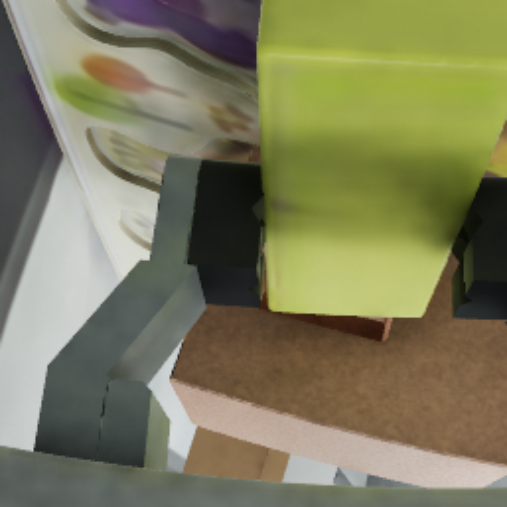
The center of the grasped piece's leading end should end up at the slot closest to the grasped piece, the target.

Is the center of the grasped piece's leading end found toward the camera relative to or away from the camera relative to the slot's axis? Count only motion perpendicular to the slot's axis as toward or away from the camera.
toward
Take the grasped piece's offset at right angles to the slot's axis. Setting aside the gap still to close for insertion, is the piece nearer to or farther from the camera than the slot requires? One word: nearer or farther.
nearer
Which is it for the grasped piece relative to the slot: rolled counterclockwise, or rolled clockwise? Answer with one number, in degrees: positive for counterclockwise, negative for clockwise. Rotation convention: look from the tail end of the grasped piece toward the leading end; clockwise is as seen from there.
13.1
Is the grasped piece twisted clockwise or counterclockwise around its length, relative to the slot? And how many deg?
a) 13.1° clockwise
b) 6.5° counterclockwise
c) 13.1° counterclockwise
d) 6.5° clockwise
c
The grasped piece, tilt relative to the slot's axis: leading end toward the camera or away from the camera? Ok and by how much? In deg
toward, 0.9°
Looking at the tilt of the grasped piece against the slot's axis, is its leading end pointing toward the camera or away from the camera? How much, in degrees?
toward, 0.9°
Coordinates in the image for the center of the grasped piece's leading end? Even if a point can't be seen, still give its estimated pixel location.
[346, 285]
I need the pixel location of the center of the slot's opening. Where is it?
[322, 293]
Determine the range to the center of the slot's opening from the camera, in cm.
19.2 cm
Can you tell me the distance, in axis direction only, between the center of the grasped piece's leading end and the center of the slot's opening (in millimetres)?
13 mm
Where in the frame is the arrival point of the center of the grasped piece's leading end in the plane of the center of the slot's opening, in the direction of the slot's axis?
[342, 305]
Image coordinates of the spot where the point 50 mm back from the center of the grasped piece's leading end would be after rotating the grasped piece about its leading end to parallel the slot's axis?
[369, 174]
